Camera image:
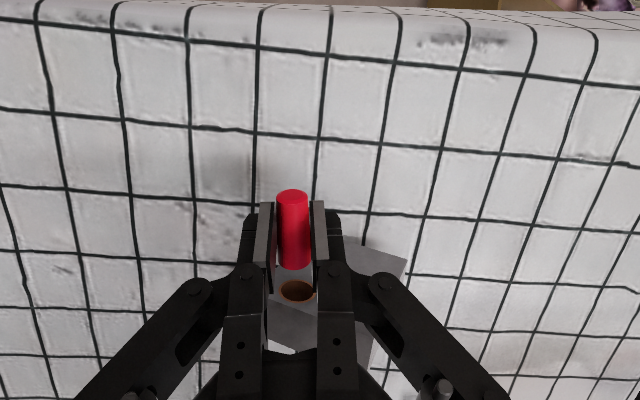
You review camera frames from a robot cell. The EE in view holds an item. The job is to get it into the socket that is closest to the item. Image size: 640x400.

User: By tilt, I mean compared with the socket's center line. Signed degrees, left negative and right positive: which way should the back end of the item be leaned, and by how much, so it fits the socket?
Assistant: +5°
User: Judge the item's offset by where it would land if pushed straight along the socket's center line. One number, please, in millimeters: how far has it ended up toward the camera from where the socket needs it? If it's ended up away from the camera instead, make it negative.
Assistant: +5.6 mm
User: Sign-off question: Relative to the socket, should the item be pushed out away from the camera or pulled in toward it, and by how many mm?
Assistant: Out away from the camera, 5.6 mm
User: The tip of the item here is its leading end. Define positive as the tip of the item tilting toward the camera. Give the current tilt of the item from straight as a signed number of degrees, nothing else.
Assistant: -6
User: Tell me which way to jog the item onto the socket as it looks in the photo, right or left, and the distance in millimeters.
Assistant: Right, 2.7 millimeters
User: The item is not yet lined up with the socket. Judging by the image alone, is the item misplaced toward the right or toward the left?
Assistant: Toward the left
